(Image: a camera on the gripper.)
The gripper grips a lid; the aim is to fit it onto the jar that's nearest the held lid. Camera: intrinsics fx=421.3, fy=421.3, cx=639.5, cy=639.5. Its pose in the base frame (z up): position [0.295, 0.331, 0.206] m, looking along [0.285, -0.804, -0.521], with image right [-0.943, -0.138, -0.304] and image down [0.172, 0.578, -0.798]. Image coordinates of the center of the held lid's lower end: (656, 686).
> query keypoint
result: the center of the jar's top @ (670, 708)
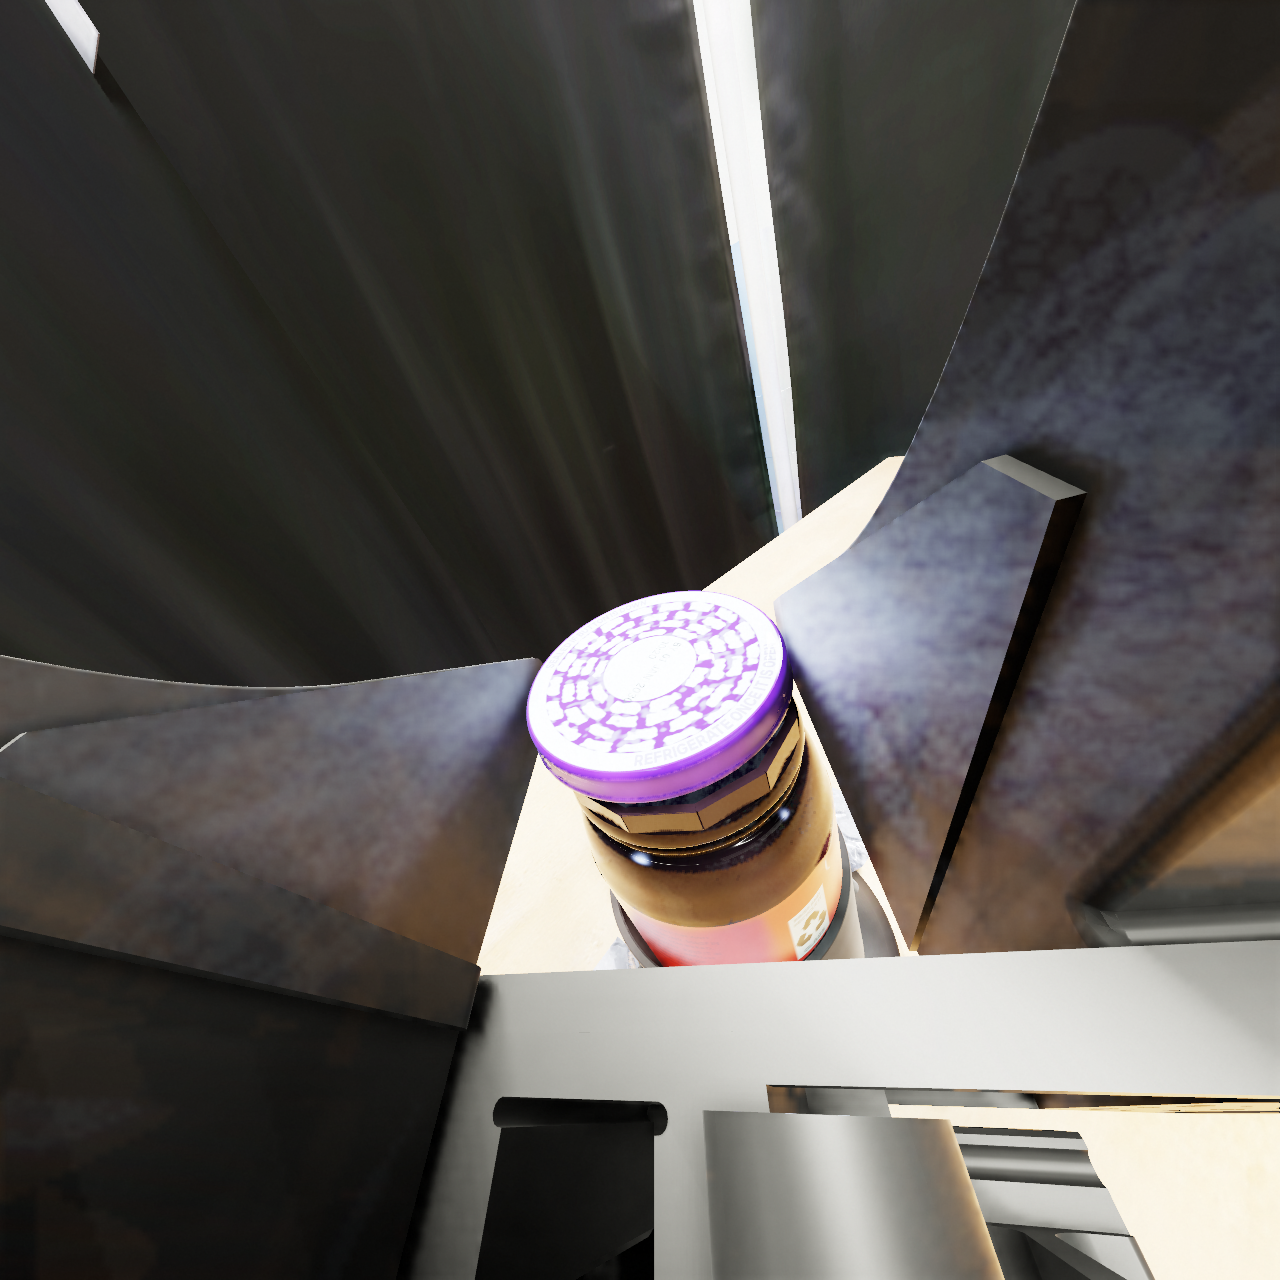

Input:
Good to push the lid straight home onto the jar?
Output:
Not yet. Tilt the lid's top 3° away from the camera, pivoting on its lower end. Shift the lid 1.3 mm right and 5.2 mm towards the camera. Then guide it straight on.

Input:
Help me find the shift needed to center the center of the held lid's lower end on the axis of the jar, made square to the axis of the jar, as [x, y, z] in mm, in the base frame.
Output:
[-2.9, 4.5, 0.0]

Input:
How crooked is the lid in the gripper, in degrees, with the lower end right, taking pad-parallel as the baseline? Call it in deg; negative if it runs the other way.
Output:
-1

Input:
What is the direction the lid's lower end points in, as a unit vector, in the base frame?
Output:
[0.01, -0.04, -1.00]

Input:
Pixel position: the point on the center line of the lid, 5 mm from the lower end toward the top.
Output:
(651, 672)

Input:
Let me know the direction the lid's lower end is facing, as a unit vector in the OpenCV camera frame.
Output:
[0.30, 0.77, 0.56]

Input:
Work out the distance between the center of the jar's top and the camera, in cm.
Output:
10.8 cm

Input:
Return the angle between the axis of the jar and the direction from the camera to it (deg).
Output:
49°

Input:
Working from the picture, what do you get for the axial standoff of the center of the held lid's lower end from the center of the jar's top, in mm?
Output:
4.0 mm

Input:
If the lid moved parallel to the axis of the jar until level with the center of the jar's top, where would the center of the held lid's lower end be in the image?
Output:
(661, 697)

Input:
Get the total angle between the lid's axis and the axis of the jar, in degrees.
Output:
3°
